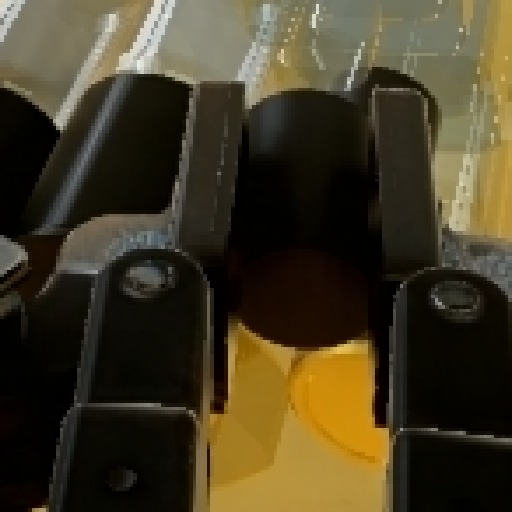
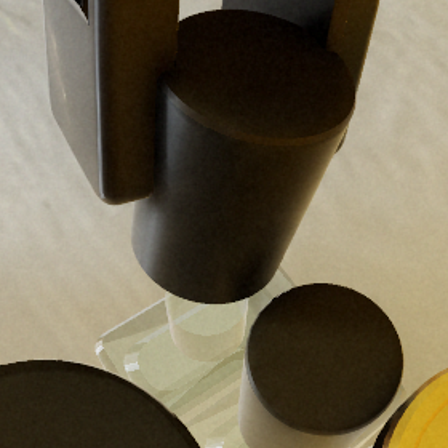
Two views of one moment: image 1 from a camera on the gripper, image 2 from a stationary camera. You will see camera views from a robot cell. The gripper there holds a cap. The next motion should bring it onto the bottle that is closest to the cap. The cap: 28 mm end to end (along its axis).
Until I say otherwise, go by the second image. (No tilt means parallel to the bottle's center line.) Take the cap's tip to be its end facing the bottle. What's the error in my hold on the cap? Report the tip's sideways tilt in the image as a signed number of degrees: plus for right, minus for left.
-11°
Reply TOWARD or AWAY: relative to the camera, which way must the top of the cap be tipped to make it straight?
TOWARD
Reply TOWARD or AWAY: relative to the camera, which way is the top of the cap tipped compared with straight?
AWAY
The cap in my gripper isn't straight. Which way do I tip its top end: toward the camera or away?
Toward the camera.
